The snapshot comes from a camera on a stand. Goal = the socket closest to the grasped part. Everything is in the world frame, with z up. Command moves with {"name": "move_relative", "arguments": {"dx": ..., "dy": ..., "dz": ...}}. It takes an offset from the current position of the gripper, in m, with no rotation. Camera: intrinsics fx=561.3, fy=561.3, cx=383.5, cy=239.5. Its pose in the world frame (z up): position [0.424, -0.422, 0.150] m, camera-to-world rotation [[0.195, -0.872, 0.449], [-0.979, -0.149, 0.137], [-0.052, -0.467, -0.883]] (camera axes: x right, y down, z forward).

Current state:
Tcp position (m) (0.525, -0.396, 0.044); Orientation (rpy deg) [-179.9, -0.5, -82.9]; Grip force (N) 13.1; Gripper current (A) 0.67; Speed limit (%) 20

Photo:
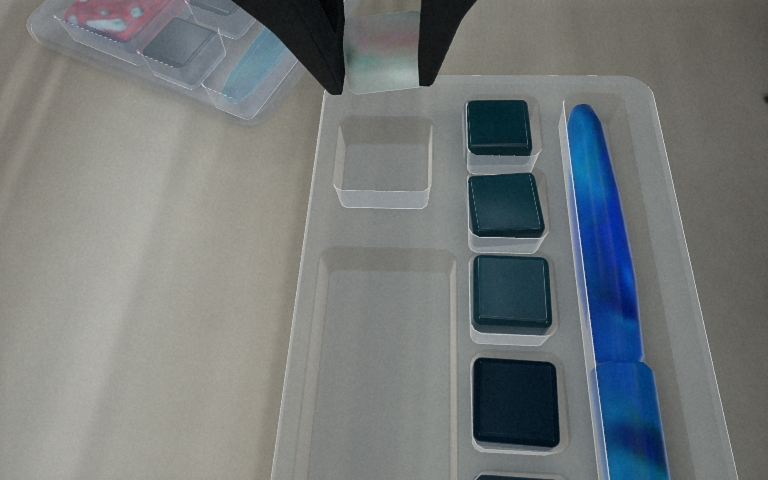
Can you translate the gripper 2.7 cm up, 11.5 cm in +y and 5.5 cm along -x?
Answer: {"name": "move_relative", "arguments": {"dx": -0.055, "dy": 0.115, "dz": 0.027}}
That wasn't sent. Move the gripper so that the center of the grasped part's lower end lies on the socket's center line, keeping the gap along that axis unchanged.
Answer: {"name": "move_relative", "arguments": {"dx": -0.005, "dy": 0.002, "dz": 0.000}}
